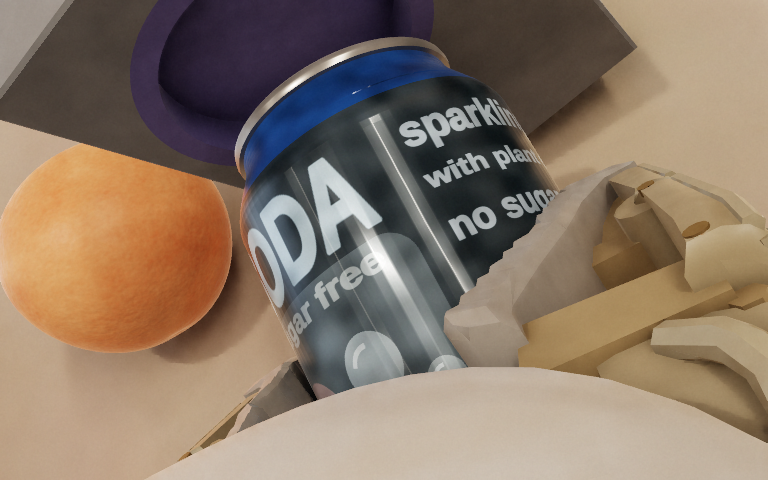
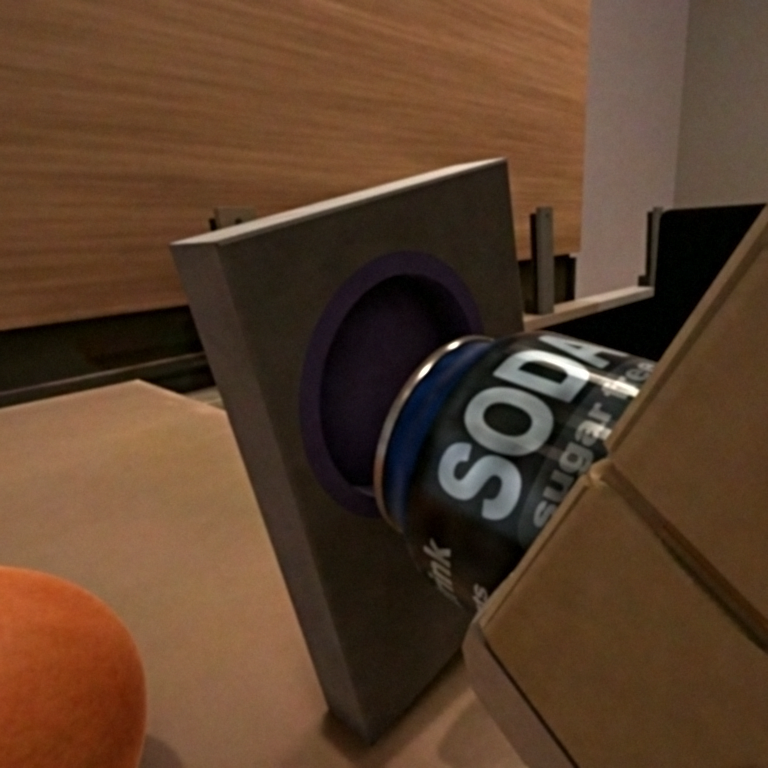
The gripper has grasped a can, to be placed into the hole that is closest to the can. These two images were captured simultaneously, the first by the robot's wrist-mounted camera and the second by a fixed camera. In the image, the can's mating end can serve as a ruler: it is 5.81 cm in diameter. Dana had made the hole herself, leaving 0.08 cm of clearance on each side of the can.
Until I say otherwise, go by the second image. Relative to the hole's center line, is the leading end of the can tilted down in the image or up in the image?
Up

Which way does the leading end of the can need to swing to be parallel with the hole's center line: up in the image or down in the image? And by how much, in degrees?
Down, 9°

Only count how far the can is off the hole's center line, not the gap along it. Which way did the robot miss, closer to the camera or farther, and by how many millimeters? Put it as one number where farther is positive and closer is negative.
+6.7 mm

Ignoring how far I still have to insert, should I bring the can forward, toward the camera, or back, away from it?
I should bring it forward.

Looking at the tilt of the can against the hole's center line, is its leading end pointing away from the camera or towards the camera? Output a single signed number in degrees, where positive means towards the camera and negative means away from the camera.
3
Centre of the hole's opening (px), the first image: (291, 63)
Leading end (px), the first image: (343, 116)
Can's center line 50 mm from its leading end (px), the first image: (443, 303)
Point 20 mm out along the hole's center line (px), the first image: (322, 128)
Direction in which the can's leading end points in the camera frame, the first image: [-0.44, -0.85, 0.30]
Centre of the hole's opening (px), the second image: (408, 387)
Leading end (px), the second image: (449, 436)
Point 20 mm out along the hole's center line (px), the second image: (468, 400)
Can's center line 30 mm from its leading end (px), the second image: (551, 486)
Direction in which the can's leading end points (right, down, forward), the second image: [-0.69, -0.31, 0.66]
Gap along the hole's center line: 11.7 mm
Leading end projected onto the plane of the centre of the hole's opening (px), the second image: (415, 427)
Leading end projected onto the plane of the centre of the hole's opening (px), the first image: (325, 81)

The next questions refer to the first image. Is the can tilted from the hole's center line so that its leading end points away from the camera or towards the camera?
Towards
